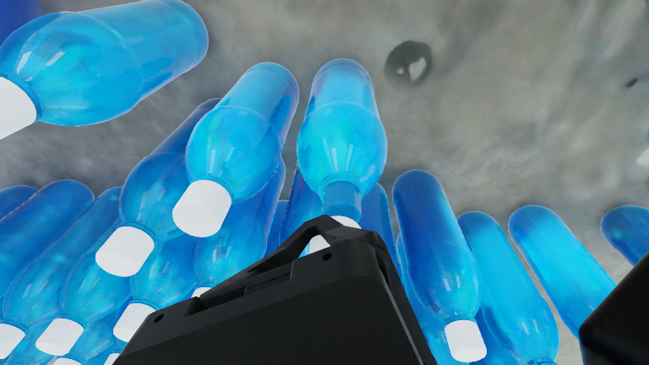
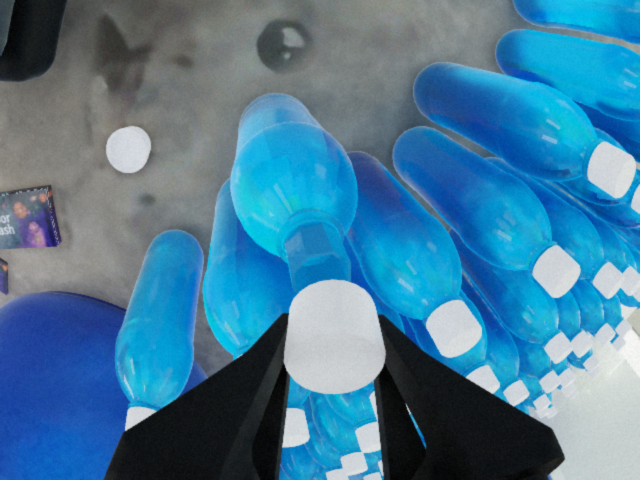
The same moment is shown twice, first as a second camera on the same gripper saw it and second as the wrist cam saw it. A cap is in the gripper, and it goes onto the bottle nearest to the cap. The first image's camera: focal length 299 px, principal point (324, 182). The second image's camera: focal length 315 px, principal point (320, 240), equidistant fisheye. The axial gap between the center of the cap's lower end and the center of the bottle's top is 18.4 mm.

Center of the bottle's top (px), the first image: (341, 216)
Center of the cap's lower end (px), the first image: (337, 239)
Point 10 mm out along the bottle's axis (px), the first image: (341, 228)
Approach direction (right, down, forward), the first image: [0.05, -0.58, 0.81]
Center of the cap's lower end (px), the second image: (332, 315)
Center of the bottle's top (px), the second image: (321, 277)
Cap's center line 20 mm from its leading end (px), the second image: (334, 357)
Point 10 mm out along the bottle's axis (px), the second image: (327, 294)
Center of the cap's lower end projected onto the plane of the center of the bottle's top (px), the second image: (321, 281)
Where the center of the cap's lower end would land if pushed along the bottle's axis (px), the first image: (337, 217)
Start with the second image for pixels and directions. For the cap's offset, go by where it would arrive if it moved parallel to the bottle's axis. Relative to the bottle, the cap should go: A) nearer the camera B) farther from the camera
A
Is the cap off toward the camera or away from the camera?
away from the camera
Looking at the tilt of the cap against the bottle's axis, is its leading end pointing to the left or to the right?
Right
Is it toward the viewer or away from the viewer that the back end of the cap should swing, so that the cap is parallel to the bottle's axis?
Away
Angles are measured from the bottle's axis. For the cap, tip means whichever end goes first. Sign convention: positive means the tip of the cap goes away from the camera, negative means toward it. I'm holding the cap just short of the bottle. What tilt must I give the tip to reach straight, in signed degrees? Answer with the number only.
-10.9
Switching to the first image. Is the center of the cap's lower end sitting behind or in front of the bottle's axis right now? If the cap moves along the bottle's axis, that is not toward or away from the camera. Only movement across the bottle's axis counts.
Behind
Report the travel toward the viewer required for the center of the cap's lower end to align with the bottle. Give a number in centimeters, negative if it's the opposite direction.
+0.10
